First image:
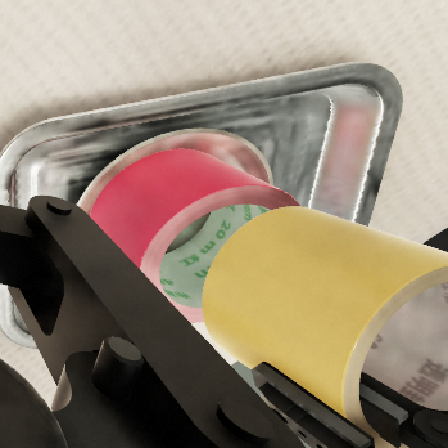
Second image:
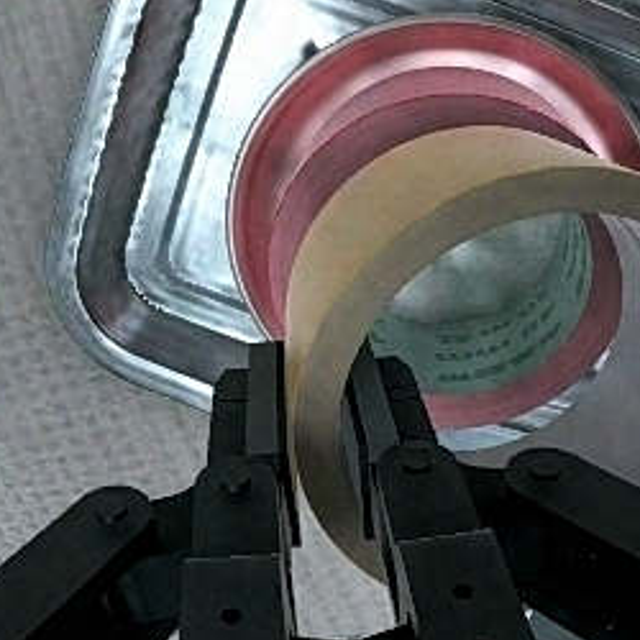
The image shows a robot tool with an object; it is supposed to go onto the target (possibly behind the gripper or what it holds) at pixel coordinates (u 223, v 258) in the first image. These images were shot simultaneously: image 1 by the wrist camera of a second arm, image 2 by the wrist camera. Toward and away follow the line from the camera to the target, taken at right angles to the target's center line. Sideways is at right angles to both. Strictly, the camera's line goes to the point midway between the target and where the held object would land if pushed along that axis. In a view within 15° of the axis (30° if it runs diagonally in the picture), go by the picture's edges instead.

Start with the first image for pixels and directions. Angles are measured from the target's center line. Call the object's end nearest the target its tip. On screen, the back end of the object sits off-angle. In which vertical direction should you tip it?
Down
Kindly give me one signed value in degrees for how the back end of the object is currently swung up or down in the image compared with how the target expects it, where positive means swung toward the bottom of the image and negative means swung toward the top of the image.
-11°
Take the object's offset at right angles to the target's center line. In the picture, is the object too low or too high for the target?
It's too high in the picture.
